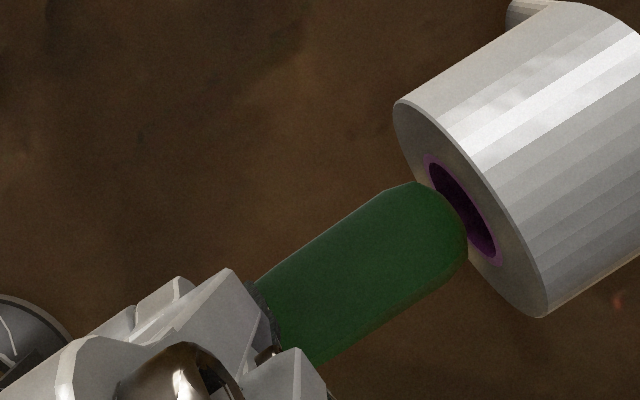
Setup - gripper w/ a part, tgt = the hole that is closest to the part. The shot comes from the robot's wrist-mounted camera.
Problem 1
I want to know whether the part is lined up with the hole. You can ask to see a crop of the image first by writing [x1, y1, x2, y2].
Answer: [270, 50, 580, 360]
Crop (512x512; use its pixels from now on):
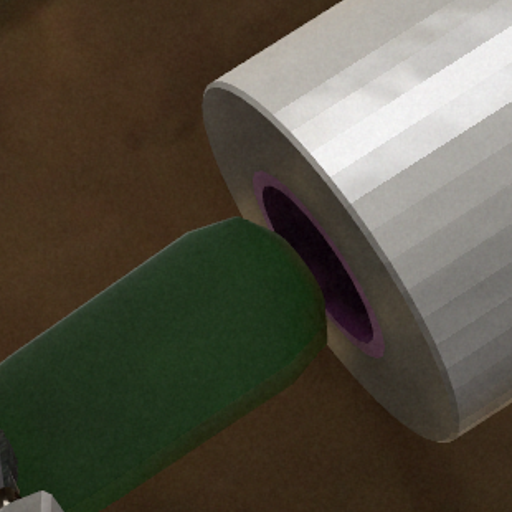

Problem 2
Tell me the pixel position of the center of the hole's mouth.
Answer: x=315, y=264

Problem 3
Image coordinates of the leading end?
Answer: x=299, y=269

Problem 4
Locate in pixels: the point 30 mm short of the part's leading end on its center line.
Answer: x=114, y=389

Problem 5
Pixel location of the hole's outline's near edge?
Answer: x=334, y=252

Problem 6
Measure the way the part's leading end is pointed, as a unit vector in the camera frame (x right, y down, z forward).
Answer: [0.84, -0.54, 0.03]

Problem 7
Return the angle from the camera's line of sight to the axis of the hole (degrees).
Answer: 77°

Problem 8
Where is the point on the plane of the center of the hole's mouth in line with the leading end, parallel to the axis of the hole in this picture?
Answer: x=315, y=259

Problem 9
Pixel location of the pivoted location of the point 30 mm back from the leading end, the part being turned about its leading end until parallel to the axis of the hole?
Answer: x=113, y=387

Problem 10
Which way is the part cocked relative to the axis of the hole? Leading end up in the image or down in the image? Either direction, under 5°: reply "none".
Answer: none

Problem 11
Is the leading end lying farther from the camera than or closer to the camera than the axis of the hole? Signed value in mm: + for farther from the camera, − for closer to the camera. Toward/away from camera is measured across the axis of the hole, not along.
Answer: -1.6

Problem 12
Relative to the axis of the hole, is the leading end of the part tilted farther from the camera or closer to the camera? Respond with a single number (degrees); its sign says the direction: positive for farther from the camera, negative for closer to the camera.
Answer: 0

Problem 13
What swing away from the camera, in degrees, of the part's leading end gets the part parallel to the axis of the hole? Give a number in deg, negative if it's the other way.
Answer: 0
